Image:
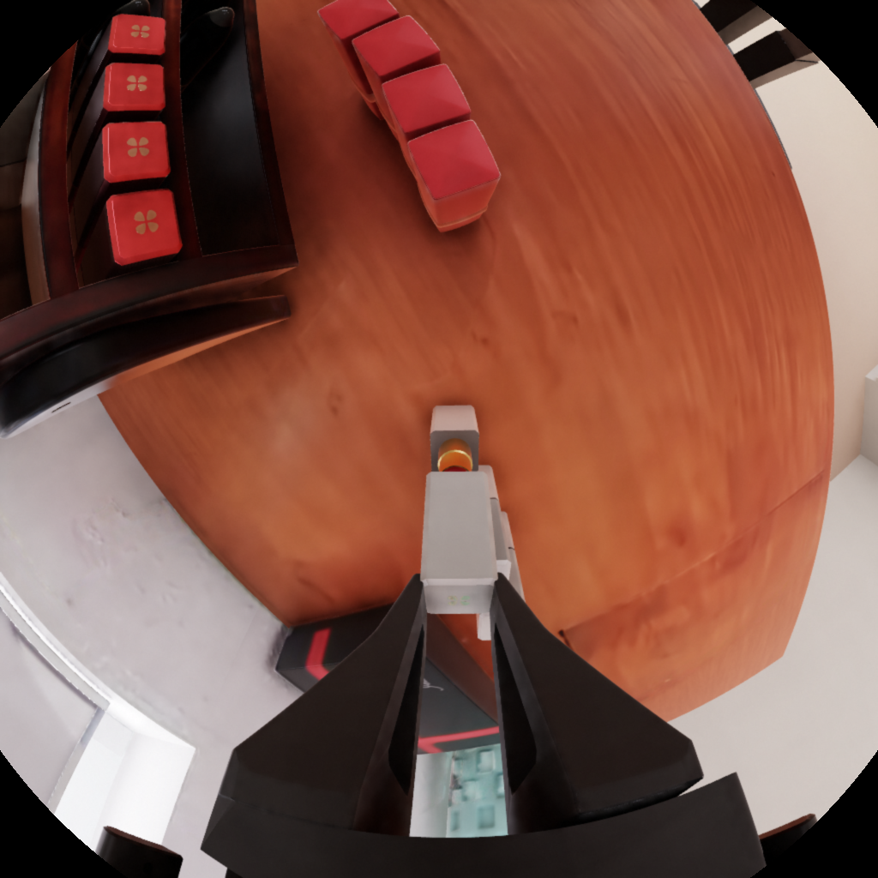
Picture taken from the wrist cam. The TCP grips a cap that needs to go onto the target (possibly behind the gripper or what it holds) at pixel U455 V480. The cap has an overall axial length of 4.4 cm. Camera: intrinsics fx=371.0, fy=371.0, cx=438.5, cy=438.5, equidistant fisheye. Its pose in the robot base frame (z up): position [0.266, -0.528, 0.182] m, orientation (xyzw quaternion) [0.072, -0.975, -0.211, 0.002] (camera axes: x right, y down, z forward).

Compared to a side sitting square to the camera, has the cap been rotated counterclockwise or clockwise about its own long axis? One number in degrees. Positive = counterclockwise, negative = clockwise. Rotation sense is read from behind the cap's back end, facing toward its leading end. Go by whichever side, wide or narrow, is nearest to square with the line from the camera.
-2
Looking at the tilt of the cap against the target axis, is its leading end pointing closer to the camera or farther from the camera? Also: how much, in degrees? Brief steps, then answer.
If it were straight, the cap would be seen about 33° from end-on
It's seen about 47° from end-on
Its back end leans 47 - 33 = 14° farther from the camera, so its leading end points closer to the camera
Answer: 14° closer
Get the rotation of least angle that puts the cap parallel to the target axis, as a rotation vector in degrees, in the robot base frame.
[14, 2, 0]
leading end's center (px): (456, 492)
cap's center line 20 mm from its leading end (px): (457, 536)
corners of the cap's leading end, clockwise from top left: (426, 471), (487, 471), (483, 511), (428, 511)
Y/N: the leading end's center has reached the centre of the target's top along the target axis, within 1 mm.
no
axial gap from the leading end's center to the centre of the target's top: 9.0 mm
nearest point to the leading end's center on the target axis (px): (456, 492)
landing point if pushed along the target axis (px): (456, 480)
